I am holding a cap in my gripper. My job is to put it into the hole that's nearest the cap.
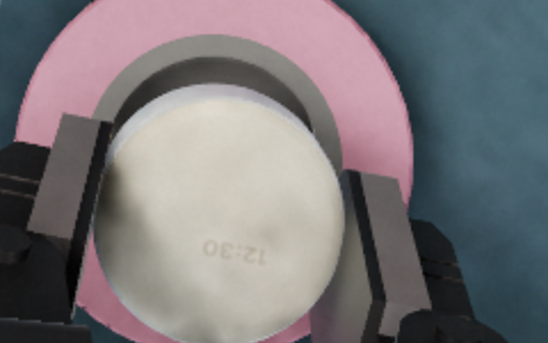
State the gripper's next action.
Swing the cap's tail end 2° to the left, pivoting on its leading end. Then slide it straight in.
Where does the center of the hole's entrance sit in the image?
[212, 163]
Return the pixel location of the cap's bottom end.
[213, 199]
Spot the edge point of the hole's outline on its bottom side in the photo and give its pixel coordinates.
[211, 268]
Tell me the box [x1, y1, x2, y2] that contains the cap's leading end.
[96, 83, 329, 315]
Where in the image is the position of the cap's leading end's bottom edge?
[212, 315]
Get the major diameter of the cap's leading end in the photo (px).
234 px
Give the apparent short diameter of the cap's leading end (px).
231 px
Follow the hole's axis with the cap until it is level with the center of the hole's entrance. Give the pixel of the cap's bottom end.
[211, 160]
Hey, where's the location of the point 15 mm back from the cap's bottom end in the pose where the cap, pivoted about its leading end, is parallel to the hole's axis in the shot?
[213, 223]
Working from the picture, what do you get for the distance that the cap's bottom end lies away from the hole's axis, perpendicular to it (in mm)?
0.5 mm
